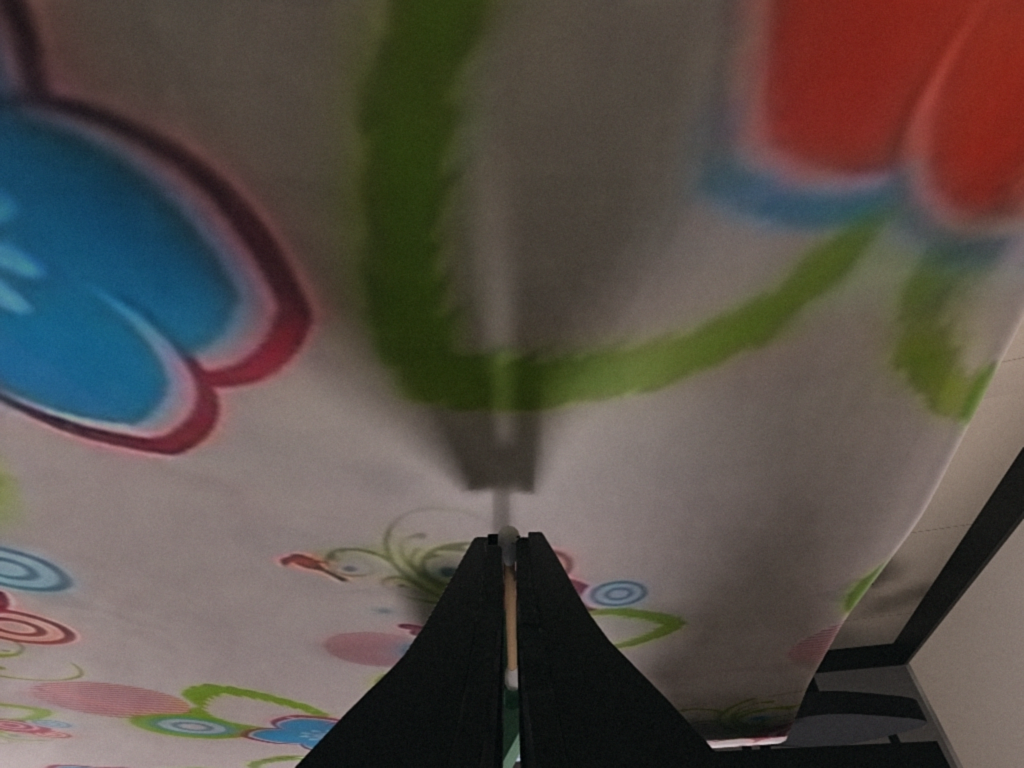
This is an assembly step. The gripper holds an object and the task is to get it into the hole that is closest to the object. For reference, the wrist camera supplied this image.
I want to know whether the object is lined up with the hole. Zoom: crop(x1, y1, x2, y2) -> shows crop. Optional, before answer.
crop(460, 610, 560, 710)
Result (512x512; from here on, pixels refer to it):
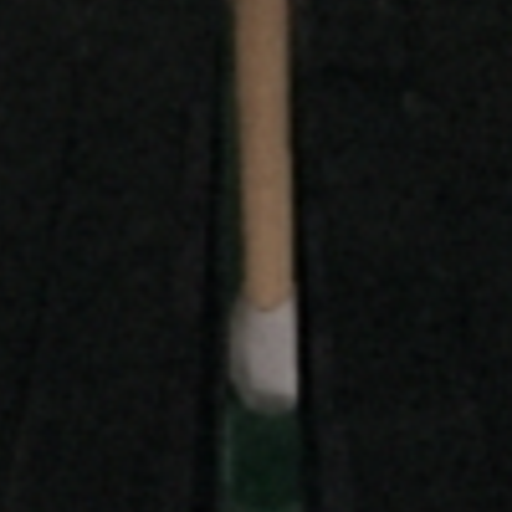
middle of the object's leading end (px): (270, 390)
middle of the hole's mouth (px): (269, 450)
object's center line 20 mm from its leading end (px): (265, 207)
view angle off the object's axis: 21°
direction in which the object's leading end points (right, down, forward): [0.01, 0.79, 0.62]
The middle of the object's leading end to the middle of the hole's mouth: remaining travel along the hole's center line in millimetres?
Hard to tell when looking along the axis: probably 0 to 4 mm. A side view would help.
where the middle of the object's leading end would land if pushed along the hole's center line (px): (270, 394)
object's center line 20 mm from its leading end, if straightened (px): (275, 268)
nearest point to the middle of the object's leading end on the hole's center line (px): (269, 446)
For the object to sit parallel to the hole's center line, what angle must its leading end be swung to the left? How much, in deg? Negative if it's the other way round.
1
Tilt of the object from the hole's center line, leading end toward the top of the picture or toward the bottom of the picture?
down
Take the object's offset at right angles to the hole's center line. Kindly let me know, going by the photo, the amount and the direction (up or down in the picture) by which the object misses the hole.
Up, 2.4 mm
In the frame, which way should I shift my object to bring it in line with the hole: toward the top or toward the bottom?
bottom
